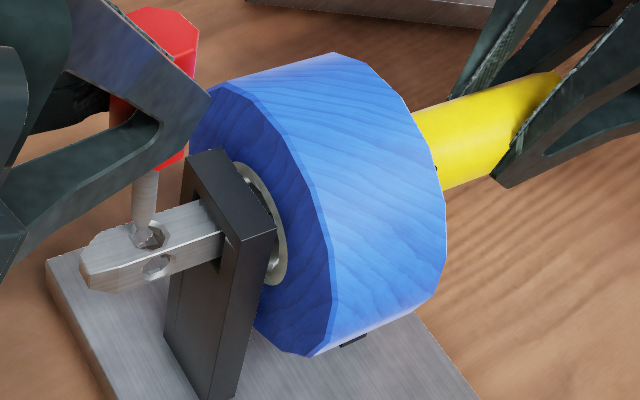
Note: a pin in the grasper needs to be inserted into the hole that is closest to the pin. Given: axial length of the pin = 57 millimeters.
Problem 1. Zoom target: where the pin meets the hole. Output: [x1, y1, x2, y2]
[90, 150, 210, 270]
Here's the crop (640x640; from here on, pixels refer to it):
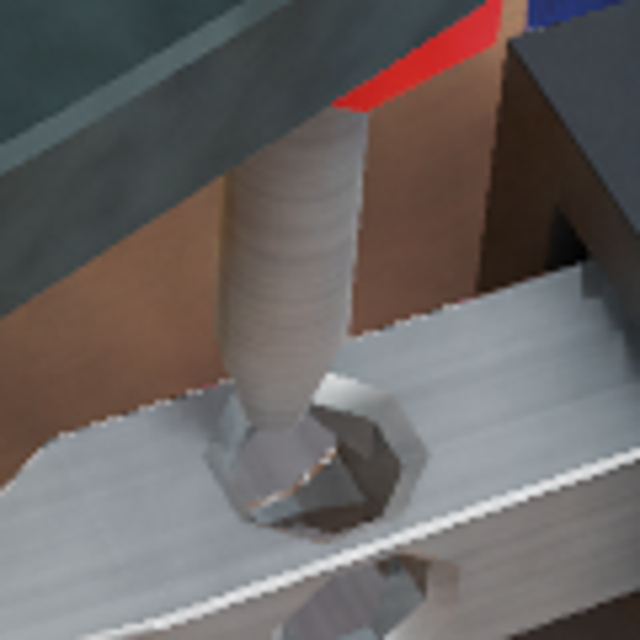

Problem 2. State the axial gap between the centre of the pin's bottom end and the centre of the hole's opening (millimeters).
4.9

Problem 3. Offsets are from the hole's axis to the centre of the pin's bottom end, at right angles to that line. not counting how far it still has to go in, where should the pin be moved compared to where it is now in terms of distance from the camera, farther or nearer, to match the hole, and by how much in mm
farther, 1.7 mm

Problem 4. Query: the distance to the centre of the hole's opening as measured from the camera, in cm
21.9 cm

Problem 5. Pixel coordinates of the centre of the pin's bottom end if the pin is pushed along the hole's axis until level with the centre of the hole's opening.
(267, 483)

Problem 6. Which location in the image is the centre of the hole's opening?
(317, 455)

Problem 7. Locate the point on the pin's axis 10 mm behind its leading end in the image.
(284, 261)

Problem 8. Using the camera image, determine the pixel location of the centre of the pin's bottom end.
(272, 414)

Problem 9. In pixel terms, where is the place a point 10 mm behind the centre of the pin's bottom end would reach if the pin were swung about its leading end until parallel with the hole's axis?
(284, 263)

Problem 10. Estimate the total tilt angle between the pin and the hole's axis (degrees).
1

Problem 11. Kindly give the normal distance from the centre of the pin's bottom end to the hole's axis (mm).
2.7
